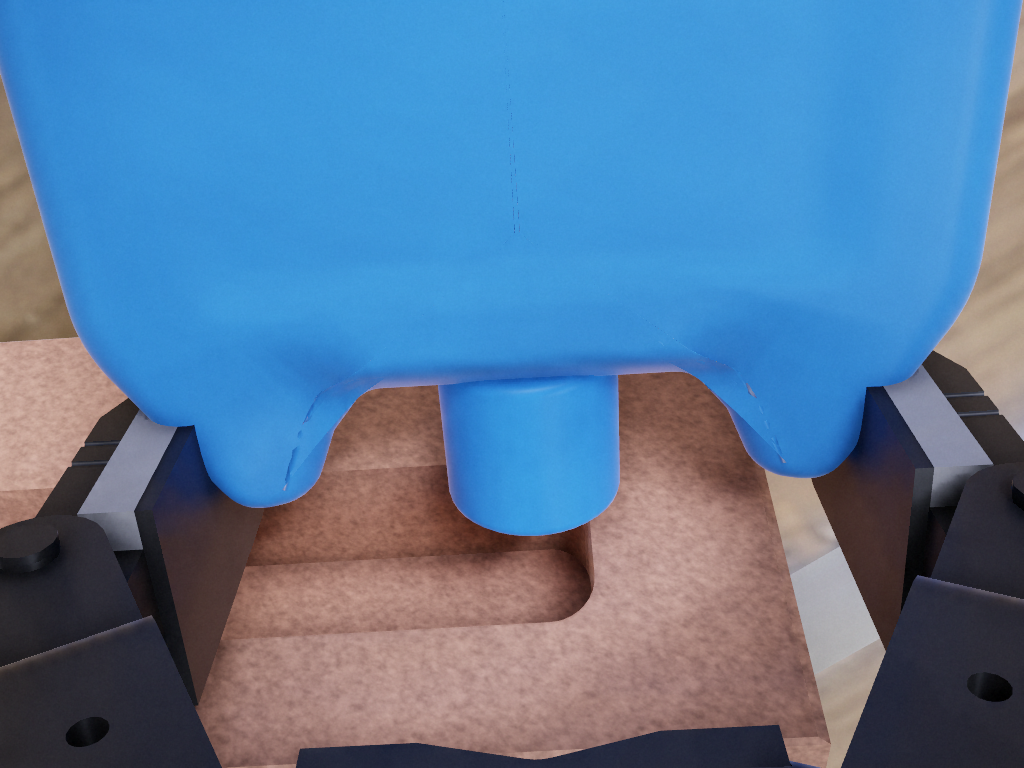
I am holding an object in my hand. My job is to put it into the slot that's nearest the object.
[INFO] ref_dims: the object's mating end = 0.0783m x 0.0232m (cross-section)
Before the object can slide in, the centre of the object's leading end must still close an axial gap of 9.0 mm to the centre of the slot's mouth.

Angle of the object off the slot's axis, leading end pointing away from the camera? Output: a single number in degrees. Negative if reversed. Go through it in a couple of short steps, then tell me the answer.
Leading end at x=534, y=487
50 mm back along its center line: x=508, y=46
If it were straight, that would be at x=502, y=90
The difference has a component of 55.0 px away from the camera
At about 5.65 px/mm, that's 55.0 / 5.65 = 9.7 mm
Its rear end leans asin(9.7 / 50) = 11° that way, so its leading end points toward the camera
=> -11
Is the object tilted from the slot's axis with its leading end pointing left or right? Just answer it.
Left
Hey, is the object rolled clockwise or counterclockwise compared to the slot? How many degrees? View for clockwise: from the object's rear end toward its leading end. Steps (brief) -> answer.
Across its leading end, its midline runs from x=449, y=491 to x=619, y=483
Matched to the slot, that would run from x=449, y=491 to x=619, y=483
So it's rolled about 0°
=> 0 degrees
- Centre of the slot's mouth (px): x=256, y=551
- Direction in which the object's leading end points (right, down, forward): [0.06, 0.86, 0.51]
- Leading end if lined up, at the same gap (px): x=239, y=501
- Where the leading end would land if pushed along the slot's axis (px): x=538, y=538
